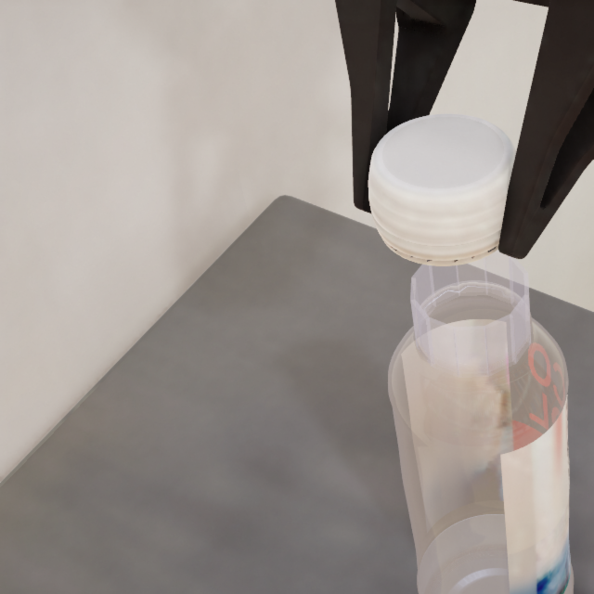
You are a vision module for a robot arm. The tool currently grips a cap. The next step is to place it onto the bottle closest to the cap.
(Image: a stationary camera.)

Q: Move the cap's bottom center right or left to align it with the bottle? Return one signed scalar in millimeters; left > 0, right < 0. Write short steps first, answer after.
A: Bottom at (446, 222), bottle at (469, 286)
Gap along the axis ≈ 31.1 mm
Pushed straight on, it lands at (453, 298)
Its miss has a component of 16.4 px left
Scale that way ≈ 3.38 px/mm
Offset = 16.4 / 3.38 = 4.9 mm
=> -4.9
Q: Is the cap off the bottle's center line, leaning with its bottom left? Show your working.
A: Bottom at (446, 222)
20 mm back along its center line: (443, 165)
If it were straight, that would be at (441, 169)
The difference has a component of 2.6 px right
At about 3.71 px/mm, that's 2.6 / 3.71 = 0.7 mm
Its upper end leans asin(0.7 / 20) = 2° that way, so its bottom points left
=> yes
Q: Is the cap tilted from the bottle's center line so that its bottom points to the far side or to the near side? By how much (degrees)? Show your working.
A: Bottom at (446, 222)
20 mm back along its center line: (443, 165)
If it were straight, that would be at (441, 169)
The difference has a component of 3.8 px to the far side
At about 2.44 px/mm, that's 3.8 / 2.44 = 1.6 mm
Its upper end leans asin(1.6 / 20) = 5° that way, so its bottom points to the near side
=> 5 degrees to the near side
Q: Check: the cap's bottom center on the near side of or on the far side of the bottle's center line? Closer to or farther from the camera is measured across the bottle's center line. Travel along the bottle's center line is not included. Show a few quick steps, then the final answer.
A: Bottom at (446, 222), bottle at (469, 286)
Gap along the axis ≈ 31.1 mm
Pushed straight on, it lands at (453, 298)
Its miss has a component of 10.3 px to the near side
Scale that way ≈ 2.43 px/mm
Offset = 10.3 / 2.43 = 4.2 mm
=> near side
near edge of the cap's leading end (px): (450, 266)
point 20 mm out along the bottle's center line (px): (465, 238)
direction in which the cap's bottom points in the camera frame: [0.11, 0.74, 0.66]
